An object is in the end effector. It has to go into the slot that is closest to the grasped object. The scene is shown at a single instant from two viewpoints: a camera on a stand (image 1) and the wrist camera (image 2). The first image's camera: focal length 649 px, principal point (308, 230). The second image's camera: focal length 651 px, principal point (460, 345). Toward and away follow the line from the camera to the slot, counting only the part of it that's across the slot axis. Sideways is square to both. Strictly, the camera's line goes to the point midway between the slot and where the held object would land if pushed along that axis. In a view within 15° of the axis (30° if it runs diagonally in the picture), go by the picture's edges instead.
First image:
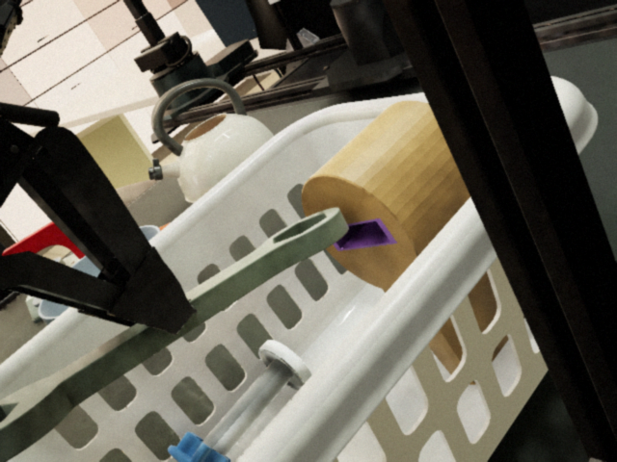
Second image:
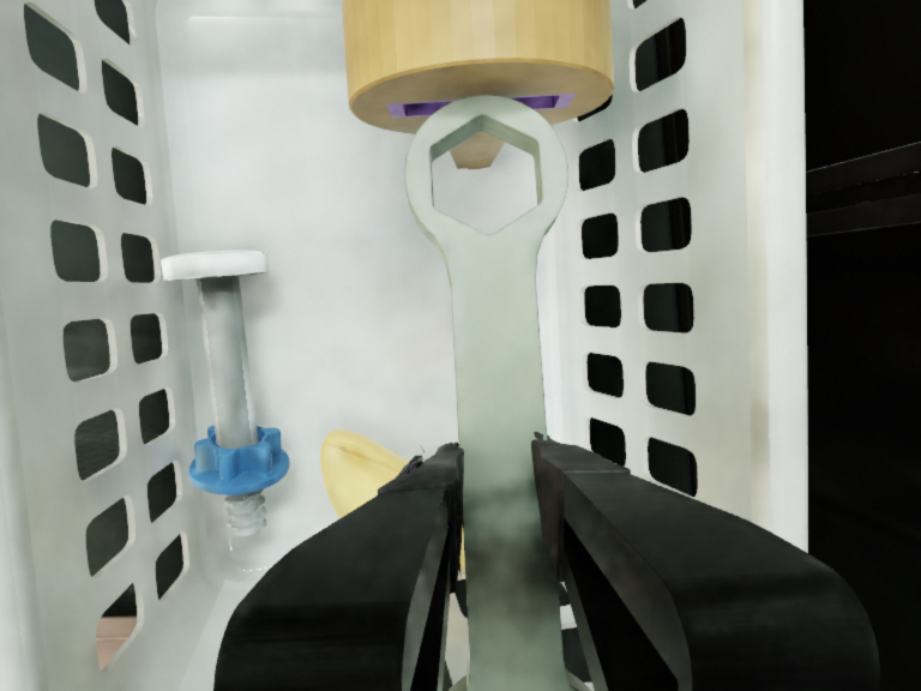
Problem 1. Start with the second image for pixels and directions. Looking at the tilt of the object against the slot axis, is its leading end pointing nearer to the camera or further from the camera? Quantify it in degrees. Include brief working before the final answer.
If it were straight, the object would be seen about 75° from end-on
It's seen about 64° from end-on
Its rear end leans 75 - 64 = 11° nearer to the camera, so its leading end points further from the camera
=> Further, 11 deg
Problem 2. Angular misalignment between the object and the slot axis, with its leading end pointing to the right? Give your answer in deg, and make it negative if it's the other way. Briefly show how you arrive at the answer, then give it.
Leading end at (481, 103)
50 mm back along its center line: (493, 316)
If it were straight, that would be at (492, 318)
The difference has a component of 1.1 px to the right
At about 4.3 px/mm, that's 1.1 / 4.3 = 0.3 mm
Its rear end leans asin(0.3 / 50) = 0° that way
=> 0
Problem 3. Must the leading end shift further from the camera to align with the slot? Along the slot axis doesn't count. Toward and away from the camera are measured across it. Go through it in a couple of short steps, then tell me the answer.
The second image: leading end at (481, 103), slot at (480, 106)
The first image: leading end at (336, 217), slot at (357, 235)
Let g be the gap along the axis, d the offset away from the second image's camera, and s the offset to the right in the second image
s ≈ 0.3 mm
In the second image it looks -0.5 mm out along the axis: 0.97 g + 0.25 d = -0.5
In the first image it looks -12.0 mm across the axis (right is positive): 0.96 d + 0.3 s = -12.0
Solving: g = 2.7 mm, d = -12.6 mm
=> Yes
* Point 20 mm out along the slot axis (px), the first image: (328, 265)
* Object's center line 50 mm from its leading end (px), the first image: (244, 275)
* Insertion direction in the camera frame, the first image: [0.65, -0.62, 0.44]
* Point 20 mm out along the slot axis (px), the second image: (484, 186)
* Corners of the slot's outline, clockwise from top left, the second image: (401, 104), (560, 95), (553, 107), (405, 116)
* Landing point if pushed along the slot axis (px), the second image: (480, 91)
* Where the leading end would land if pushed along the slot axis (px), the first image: (340, 213)
